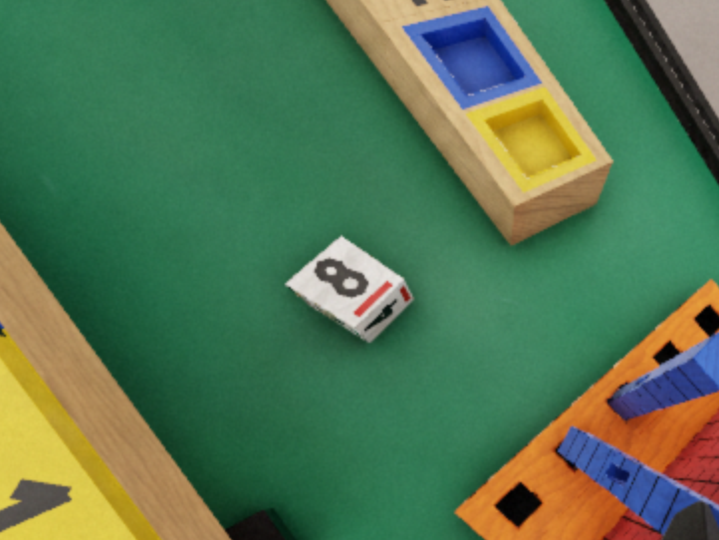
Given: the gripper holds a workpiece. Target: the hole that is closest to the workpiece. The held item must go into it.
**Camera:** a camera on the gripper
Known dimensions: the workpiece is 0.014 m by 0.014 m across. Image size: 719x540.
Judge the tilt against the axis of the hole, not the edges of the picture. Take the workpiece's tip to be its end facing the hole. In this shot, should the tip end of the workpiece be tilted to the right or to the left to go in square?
It should be tilted to the right.
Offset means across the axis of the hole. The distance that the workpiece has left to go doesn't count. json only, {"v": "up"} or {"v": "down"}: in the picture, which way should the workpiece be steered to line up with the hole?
{"v": "down"}
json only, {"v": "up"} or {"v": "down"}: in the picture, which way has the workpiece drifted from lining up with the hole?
{"v": "up"}
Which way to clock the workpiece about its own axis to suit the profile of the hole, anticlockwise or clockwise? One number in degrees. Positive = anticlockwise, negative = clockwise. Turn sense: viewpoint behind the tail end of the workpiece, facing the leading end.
-21
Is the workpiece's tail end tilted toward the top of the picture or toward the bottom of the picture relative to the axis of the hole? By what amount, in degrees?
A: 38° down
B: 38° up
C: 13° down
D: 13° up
C
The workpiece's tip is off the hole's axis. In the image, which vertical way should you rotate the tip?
Down
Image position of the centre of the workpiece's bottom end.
(576, 443)
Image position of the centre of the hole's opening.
(576, 449)
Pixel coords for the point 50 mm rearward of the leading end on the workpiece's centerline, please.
(613, 467)
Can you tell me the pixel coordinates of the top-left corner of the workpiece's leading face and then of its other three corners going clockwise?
(571, 425), (595, 436), (582, 461), (557, 451)
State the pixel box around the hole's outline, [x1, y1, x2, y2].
[552, 426, 599, 473]
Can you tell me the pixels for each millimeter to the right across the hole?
2.0
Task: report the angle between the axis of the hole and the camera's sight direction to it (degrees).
9°
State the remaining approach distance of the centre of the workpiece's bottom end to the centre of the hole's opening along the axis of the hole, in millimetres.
Unclear from nearly end-on: roughly 0 to 26 mm. A side view would help.
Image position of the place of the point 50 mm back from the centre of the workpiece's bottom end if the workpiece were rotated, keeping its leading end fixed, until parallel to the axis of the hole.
(595, 439)
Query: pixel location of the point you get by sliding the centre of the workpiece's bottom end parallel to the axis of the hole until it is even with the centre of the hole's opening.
(575, 444)
